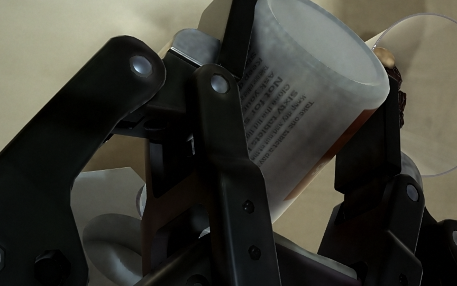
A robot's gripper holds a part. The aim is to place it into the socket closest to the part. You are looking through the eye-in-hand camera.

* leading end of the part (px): (183, 217)
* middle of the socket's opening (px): (135, 251)
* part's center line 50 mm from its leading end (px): (259, 121)
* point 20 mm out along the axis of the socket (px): (162, 209)
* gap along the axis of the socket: 20.7 mm
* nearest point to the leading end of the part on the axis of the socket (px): (163, 208)
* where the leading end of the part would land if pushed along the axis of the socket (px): (155, 260)
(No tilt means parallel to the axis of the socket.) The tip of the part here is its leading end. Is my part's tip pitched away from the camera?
Yes.
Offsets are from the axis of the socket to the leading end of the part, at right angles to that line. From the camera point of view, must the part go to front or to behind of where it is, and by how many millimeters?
To front, 2.3 mm
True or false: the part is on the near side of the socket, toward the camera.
False
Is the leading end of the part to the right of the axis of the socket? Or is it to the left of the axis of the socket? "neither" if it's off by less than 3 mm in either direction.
right
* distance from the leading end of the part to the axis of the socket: 8.2 mm
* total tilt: 13 degrees
